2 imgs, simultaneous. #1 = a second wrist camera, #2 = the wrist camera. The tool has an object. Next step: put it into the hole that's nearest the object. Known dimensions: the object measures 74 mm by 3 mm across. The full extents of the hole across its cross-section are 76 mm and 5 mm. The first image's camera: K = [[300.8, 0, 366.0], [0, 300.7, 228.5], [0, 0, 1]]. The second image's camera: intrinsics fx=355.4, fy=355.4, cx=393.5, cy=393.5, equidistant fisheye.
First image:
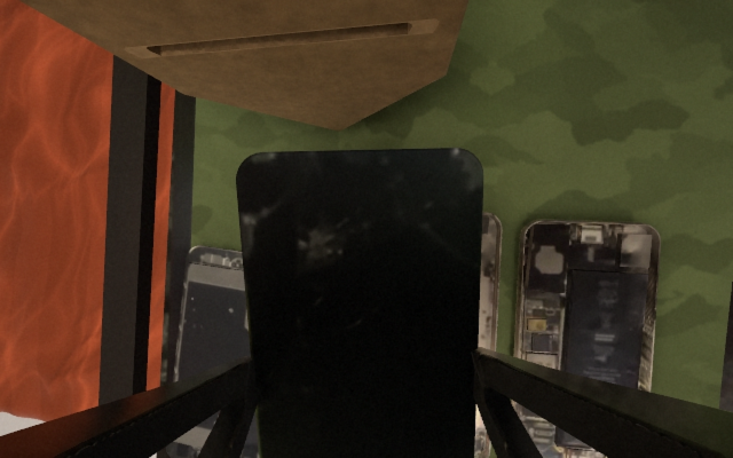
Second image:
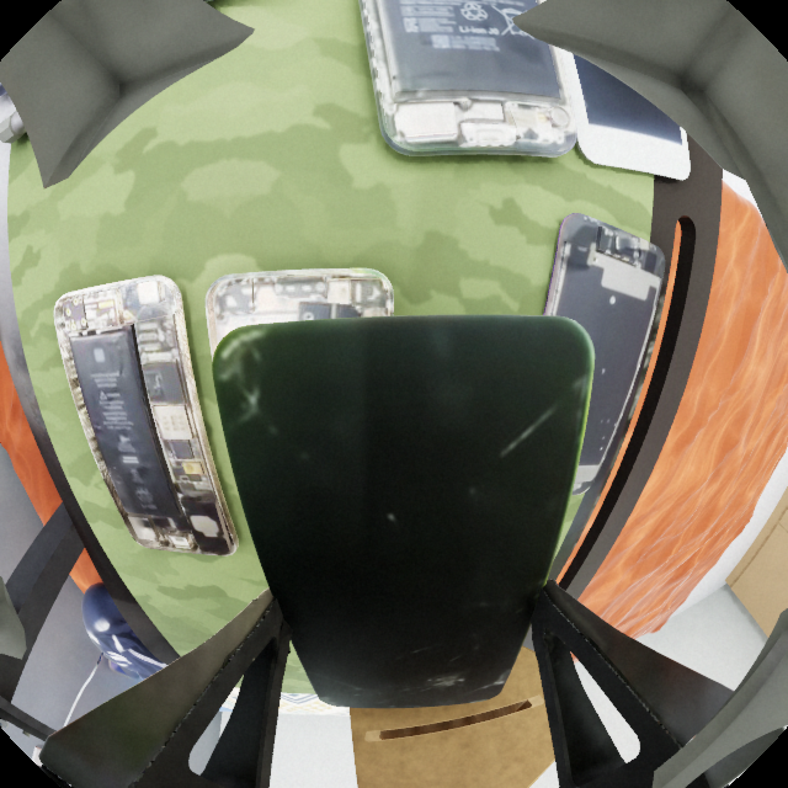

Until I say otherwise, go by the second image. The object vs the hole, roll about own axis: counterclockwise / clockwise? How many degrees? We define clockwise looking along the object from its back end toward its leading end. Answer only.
Clockwise, 7 degrees
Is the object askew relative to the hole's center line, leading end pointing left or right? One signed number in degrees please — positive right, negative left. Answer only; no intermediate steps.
1
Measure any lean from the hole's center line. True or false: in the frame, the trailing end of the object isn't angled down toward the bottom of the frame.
True
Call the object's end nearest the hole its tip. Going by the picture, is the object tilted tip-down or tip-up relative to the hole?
tip-down
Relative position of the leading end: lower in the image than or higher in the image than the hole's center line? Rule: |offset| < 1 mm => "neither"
Higher
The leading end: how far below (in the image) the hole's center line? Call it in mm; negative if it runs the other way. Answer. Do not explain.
-3.8
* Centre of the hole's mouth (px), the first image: [274, 40]
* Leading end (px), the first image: [359, 149]
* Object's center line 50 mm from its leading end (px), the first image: [363, 309]
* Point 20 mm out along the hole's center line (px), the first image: [276, 112]
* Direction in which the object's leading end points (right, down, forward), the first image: [-0.02, -0.99, -0.15]
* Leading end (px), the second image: [410, 705]
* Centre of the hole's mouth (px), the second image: [458, 723]
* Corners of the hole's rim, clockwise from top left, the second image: [379, 731], [529, 698], [532, 706], [380, 739]
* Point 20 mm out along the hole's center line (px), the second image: [463, 714]
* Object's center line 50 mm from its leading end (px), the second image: [410, 652]
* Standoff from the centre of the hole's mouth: 29.8 mm
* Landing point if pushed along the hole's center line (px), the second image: [409, 719]
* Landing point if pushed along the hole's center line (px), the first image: [357, 47]
